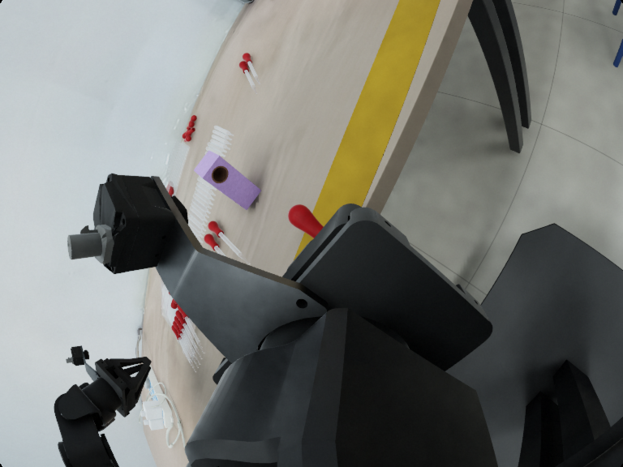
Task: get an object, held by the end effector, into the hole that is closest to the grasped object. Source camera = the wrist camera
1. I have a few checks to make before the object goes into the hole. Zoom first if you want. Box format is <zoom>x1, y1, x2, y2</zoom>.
<zoom>200, 120, 340, 260</zoom>
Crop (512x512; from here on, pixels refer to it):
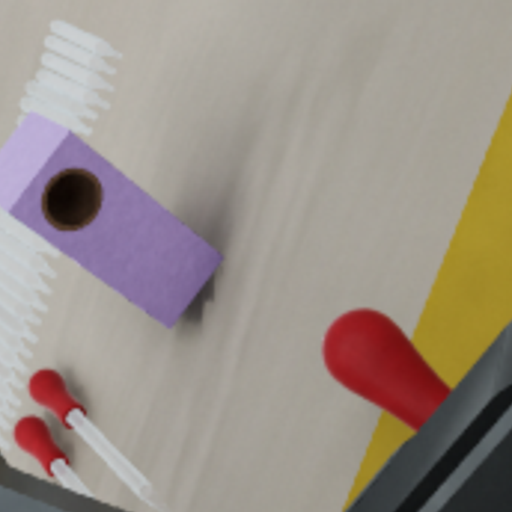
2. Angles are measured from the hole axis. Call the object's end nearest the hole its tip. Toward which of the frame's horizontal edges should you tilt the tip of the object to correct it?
Toward the bottom edge
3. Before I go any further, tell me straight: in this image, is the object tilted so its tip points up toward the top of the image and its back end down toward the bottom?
Yes
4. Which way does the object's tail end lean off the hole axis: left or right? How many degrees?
right, 20°
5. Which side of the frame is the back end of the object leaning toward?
Right
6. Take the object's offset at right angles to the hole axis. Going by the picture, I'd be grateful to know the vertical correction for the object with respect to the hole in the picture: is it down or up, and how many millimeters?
Down, 6 mm
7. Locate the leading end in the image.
[332, 323]
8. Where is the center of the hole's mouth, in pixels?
[72, 199]
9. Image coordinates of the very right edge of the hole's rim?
[97, 193]
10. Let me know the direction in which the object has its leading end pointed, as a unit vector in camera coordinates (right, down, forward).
[-0.75, -0.65, 0.08]
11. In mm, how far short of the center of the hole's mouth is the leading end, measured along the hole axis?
128 mm
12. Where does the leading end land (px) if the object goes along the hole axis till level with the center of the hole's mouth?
[89, 175]
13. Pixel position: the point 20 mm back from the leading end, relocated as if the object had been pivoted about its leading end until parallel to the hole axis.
[396, 362]
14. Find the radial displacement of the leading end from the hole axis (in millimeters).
9 mm
